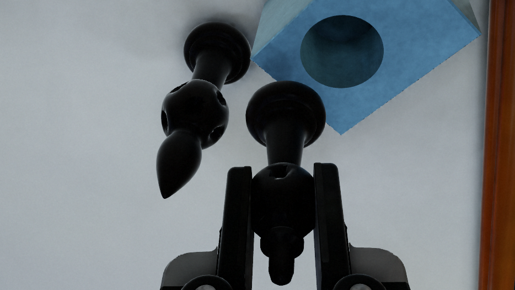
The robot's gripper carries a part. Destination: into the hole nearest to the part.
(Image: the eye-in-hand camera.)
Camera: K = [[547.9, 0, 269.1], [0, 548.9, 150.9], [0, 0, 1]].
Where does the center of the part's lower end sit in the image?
x=285, y=111
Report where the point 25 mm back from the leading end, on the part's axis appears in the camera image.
x=284, y=162
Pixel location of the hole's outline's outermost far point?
x=337, y=88
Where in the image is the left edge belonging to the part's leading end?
x=246, y=110
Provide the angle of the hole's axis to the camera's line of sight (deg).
30
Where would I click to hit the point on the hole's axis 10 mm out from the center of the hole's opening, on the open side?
x=341, y=69
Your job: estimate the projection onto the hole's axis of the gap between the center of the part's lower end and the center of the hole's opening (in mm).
19.6
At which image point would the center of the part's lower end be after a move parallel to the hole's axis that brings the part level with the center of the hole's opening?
x=290, y=79
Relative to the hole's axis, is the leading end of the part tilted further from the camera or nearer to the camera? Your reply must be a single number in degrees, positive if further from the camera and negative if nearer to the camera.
0
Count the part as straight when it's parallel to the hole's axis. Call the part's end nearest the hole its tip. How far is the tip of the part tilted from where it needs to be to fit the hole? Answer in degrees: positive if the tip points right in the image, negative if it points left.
-4°
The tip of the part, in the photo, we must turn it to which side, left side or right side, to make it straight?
right
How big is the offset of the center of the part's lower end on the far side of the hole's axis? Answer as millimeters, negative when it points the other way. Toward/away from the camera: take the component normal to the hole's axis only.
12.0
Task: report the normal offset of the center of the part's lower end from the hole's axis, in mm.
20.7
